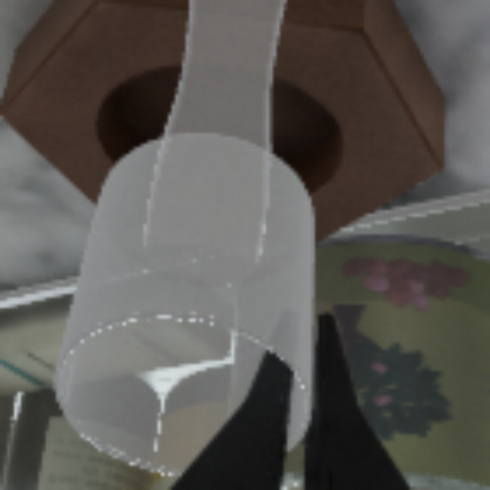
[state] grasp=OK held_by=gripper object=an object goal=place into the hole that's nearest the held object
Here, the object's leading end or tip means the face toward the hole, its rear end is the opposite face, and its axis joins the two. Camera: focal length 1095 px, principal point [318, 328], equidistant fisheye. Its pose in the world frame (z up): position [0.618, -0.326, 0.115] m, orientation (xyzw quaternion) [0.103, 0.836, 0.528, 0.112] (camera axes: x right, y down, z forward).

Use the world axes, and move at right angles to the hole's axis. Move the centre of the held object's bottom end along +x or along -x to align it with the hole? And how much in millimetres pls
-x, 6.1 mm
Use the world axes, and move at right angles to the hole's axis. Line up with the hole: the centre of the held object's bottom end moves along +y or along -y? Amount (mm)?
-y, 11.4 mm
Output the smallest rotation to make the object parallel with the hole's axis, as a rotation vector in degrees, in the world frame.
[-14, 7, 0]
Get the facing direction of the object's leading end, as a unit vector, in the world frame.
[0.12, 0.24, -0.96]
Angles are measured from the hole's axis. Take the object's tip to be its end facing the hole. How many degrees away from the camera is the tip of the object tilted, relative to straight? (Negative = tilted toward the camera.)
16°
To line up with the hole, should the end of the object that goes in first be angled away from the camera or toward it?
toward
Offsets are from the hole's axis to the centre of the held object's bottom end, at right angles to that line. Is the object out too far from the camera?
Yes
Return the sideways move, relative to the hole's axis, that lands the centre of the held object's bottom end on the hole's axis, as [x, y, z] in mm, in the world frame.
[-6.1, -11.4, 0.0]
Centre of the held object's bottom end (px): [206, 211]
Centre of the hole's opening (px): [219, 142]
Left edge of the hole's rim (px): [94, 124]
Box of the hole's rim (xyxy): [95, 63, 344, 207]
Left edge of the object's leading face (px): [100, 196]
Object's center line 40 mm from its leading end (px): [184, 367]
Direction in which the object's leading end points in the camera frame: [0.03, -0.76, 0.64]
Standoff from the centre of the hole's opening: 8.5 mm
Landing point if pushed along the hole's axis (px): [212, 176]
